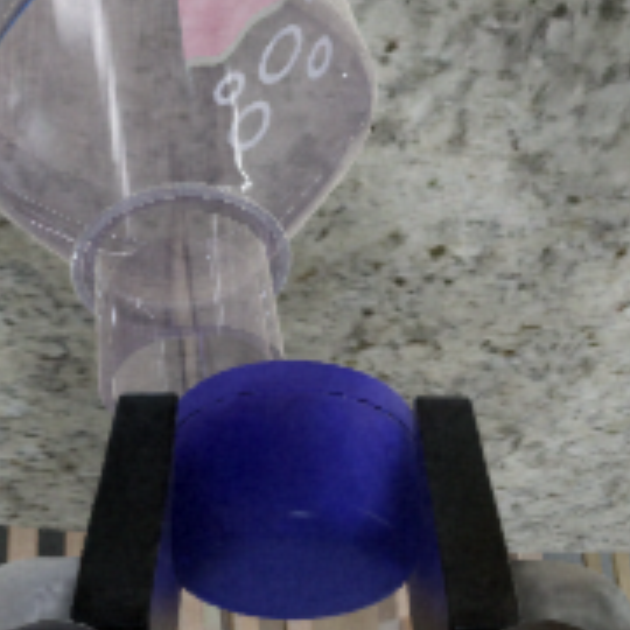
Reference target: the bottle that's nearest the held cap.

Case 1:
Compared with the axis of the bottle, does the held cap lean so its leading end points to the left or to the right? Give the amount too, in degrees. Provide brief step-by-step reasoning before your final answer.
Leading end at (291, 432)
10 mm back along its center line: (291, 504)
If it were straight, that would be at (304, 503)
The difference has a component of 13.0 px to the left
At about 8.63 px/mm, that's 13.0 / 8.63 = 1.5 mm
Its back end leans asin(1.5 / 10) = 9° that way, so its leading end points to the right
Answer: right, 9°
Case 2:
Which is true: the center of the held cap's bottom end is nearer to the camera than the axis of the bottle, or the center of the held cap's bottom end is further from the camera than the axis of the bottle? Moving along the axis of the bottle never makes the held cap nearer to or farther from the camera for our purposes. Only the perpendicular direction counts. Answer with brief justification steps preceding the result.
Leading end at (291, 432), bottle at (193, 385)
Gap along the axis ≈ 12.3 mm
Pushed straight on, it lands at (277, 352)
Its miss has a component of 21.2 px nearer to the camera
Scale that way ≈ 4.52 px/mm
Offset = 21.2 / 4.52 = 4.7 mm
Answer: nearer
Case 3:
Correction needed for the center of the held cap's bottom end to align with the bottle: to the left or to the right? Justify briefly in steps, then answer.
Leading end at (291, 432), bottle at (193, 385)
Gap along the axis ≈ 12.3 mm
Pushed straight on, it lands at (277, 352)
Its miss has a component of 88.4 px to the right
Scale that way ≈ 7.65 px/mm
Offset = 88.4 / 7.65 = 11.6 mm
Answer: left
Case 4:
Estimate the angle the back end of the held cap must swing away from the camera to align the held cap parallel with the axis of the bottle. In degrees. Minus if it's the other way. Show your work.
If it were straight, the held cap would be seen about 58° from end-on
It's seen about 57° from end-on
Its back end leans 58 - 57 = 1° nearer to the camera, so its leading end points further from the camera
Answer: 1
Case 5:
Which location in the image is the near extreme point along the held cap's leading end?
(287, 358)
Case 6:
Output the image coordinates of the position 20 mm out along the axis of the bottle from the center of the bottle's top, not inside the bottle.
(208, 518)
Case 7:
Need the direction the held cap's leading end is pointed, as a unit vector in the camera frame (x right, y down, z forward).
[0.00, -0.76, 0.65]
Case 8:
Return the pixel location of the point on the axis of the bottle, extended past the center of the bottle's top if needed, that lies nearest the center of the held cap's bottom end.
(202, 464)
